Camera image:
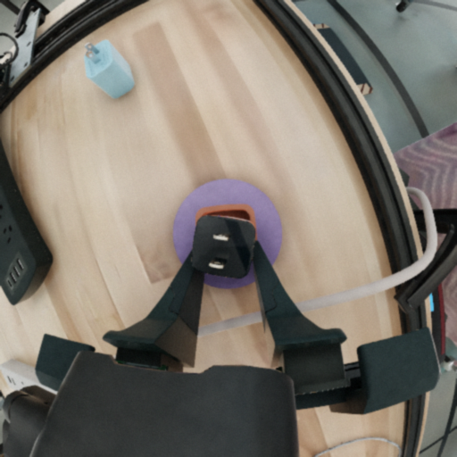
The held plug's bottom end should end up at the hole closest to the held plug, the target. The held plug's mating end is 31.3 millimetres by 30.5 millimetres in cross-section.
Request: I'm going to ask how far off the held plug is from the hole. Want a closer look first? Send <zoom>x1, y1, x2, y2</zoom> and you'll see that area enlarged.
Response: <zoom>160, 170, 270, 280</zoom>
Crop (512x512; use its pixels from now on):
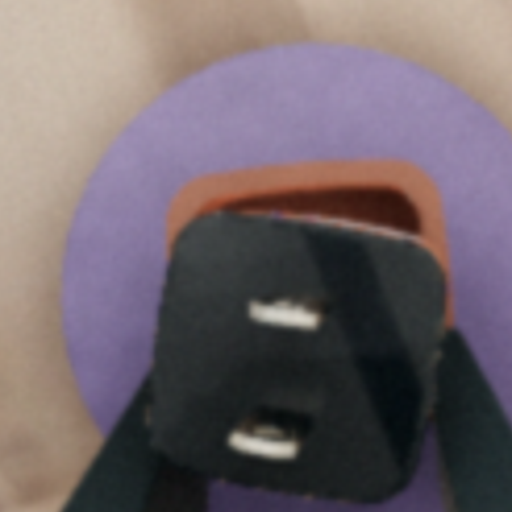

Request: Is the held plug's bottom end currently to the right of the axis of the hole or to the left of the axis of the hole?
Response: right

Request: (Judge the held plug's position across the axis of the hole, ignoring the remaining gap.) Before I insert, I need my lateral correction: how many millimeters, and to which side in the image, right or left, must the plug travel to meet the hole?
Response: 3 mm, left
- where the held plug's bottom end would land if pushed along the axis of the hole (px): (328, 323)
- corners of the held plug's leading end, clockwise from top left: (236, 203), (452, 238), (415, 446), (204, 408)
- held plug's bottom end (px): (326, 325)

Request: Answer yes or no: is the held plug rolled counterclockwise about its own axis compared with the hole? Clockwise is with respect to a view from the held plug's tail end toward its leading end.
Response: no
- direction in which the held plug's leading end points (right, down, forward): [0.10, -0.05, 0.99]
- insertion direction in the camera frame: [0.10, -0.03, 0.99]
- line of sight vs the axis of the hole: 7°
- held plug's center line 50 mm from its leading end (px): (277, 375)

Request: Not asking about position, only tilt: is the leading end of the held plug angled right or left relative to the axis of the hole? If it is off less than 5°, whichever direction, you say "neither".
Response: neither

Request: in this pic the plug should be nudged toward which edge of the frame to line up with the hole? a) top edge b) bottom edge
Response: a

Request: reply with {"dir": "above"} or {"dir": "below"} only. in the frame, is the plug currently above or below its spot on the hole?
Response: {"dir": "below"}
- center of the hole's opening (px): (308, 301)
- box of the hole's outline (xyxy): [184, 176, 435, 421]

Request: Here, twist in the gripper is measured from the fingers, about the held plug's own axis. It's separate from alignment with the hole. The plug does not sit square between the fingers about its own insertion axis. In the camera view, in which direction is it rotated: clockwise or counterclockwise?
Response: Clockwise

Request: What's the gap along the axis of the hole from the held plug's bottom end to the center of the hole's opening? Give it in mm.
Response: Hard to tell when looking along the axis: about 0 to 13 mm. A look from the side would help.
